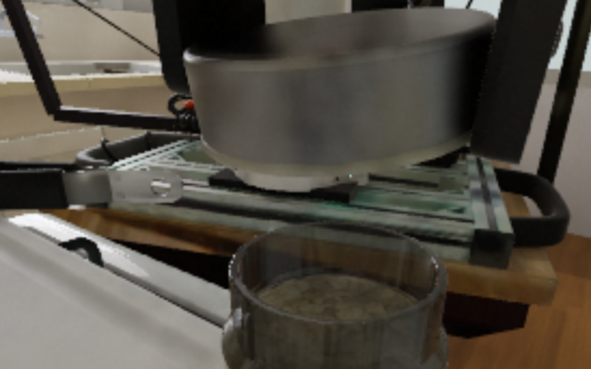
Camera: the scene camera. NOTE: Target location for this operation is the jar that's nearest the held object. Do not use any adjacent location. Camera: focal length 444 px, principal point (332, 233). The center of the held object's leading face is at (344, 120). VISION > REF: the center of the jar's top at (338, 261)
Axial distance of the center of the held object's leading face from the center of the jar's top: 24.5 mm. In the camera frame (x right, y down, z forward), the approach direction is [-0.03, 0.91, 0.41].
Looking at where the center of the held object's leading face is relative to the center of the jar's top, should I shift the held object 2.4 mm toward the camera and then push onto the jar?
Not yet. Tilt the held object's tail end 8° right and 7° away from the camera, pivoting on its bottom. Then make that move, and guide it straight on.
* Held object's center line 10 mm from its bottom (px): (338, 54)
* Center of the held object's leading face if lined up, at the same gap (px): (344, 122)
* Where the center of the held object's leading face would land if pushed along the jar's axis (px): (338, 255)
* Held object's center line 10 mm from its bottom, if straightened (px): (347, 53)
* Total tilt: 11°
